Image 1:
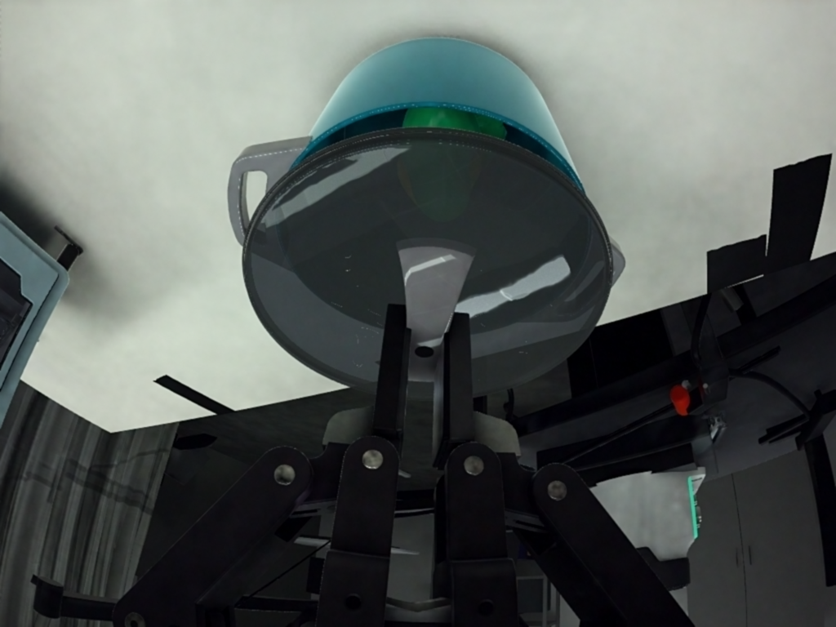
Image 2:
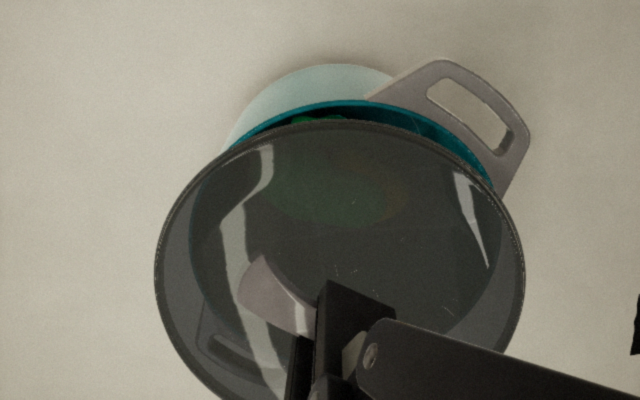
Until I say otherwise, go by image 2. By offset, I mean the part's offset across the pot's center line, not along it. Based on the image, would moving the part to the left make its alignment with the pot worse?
Yes
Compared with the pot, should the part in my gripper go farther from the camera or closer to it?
It should go farther from the camera.
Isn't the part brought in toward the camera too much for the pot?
Yes
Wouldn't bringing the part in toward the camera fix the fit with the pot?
No
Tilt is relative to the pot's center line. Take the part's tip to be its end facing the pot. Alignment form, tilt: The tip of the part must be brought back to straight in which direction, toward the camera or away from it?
The tip must be brought back 3.1° toward the camera.
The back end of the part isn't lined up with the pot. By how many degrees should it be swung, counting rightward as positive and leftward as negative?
+3.0°
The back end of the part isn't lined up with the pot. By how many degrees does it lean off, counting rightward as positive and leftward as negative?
-3.0°
